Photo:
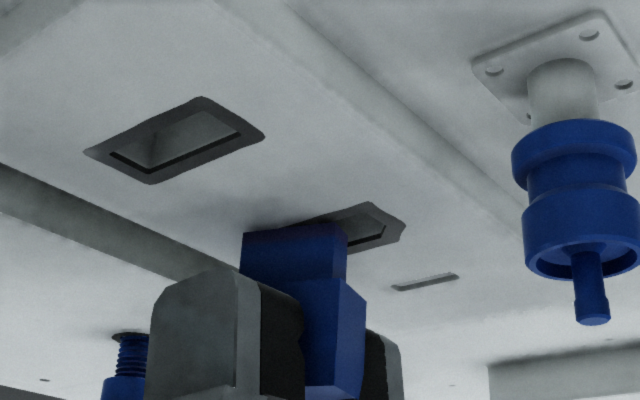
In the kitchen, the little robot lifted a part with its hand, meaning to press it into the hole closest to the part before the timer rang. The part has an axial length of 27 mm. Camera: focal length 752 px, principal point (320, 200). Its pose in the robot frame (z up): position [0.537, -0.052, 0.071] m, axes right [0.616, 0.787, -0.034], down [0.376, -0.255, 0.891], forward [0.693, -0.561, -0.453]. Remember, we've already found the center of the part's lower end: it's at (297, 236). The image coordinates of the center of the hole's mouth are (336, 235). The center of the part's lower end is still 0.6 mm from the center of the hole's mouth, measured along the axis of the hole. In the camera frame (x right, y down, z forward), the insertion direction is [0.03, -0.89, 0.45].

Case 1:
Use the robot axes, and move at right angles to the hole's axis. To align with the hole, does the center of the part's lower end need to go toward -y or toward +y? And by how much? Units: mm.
+y, 4.9 mm
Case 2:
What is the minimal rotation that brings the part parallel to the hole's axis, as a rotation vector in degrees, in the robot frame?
[-2, 0, 0]
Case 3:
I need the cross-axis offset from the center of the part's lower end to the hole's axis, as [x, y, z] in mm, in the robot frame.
[4.5, 4.9, 0.0]
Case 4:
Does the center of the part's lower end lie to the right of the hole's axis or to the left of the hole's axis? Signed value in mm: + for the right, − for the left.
-6.7
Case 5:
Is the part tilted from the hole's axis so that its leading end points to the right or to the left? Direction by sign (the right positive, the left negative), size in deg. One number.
1
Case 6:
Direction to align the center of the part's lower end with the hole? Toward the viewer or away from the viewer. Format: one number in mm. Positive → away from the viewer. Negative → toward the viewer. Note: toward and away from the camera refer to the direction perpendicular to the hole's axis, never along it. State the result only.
0.4
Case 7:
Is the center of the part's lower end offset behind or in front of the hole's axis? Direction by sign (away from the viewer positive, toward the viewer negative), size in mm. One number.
-0.4
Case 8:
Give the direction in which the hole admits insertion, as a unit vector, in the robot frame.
[0.00, 0.00, -1.00]
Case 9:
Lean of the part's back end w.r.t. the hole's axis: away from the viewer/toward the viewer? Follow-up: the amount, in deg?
Away, 2°
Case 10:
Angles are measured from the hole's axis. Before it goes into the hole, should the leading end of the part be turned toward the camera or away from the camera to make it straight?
away
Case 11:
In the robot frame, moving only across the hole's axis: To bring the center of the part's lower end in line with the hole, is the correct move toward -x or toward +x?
+x
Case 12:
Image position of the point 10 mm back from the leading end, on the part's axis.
(293, 292)
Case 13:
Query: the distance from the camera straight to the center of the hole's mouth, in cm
12.8 cm
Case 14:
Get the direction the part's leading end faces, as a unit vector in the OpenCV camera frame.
[0.06, -0.90, 0.43]
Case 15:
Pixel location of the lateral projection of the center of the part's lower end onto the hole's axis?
(336, 238)
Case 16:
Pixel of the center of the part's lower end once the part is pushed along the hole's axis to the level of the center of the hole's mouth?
(297, 233)
